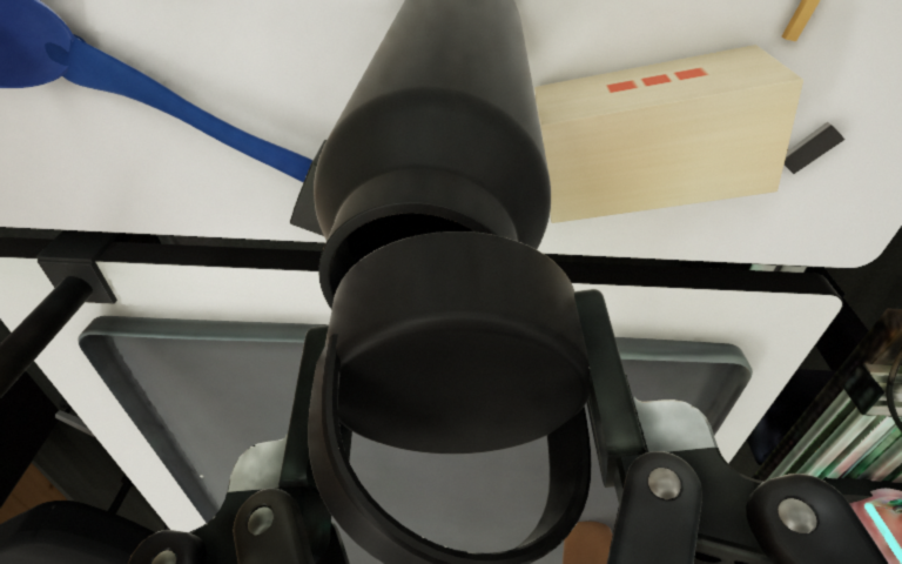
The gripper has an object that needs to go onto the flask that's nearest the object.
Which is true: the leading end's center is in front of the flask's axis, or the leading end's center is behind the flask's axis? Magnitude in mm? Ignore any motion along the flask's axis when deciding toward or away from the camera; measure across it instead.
Behind, 1.8 mm

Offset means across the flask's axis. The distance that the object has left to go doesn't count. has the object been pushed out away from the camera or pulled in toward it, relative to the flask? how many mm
pushed out away from the camera, 1.8 mm

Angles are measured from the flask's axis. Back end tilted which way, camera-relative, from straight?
Away from the camera.

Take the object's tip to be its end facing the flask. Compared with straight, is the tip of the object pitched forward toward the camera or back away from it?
The tip is pitched forward toward the camera.

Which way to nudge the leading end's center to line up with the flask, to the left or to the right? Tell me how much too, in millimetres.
Left, 9.8 mm

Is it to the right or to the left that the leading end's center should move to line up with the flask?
Left
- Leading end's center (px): (455, 317)
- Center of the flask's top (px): (419, 289)
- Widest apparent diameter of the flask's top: 203 px
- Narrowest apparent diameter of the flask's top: 149 px
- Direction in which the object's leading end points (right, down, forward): [-0.01, -0.76, 0.66]
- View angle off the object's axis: 53°
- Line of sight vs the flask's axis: 42°
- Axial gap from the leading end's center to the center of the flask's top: 6.9 mm
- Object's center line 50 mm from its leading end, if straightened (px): (441, 518)
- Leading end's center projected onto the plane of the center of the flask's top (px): (456, 298)
